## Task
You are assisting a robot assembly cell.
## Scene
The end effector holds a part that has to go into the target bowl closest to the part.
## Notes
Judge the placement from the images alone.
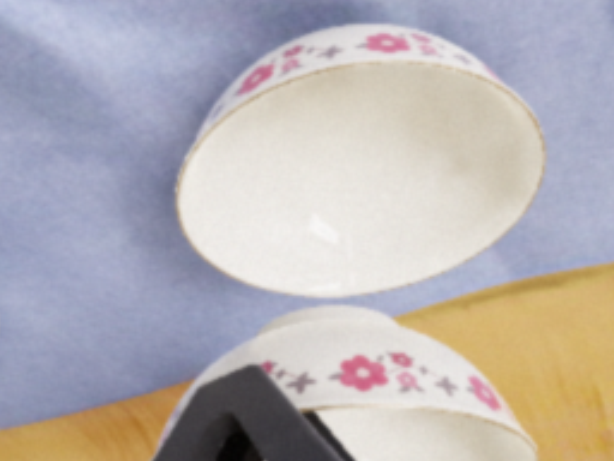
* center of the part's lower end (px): (327, 344)
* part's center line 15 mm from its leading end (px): (331, 398)
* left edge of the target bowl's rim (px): (186, 227)

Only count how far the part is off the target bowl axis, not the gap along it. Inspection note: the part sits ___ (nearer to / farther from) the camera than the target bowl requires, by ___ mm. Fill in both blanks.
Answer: Farther from, 17 mm

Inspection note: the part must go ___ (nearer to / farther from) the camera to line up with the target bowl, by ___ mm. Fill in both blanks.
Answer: Nearer to, 17 mm
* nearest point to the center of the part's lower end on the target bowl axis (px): (373, 304)
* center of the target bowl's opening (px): (358, 200)
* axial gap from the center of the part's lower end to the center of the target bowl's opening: 30 mm
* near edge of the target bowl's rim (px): (347, 69)

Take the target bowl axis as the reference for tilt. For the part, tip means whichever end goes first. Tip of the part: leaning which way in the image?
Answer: Right

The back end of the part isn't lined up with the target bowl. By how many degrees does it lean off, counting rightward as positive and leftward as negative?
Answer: -2°
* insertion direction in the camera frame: [-0.07, -0.90, 0.44]
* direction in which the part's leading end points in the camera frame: [-0.03, -0.89, 0.45]
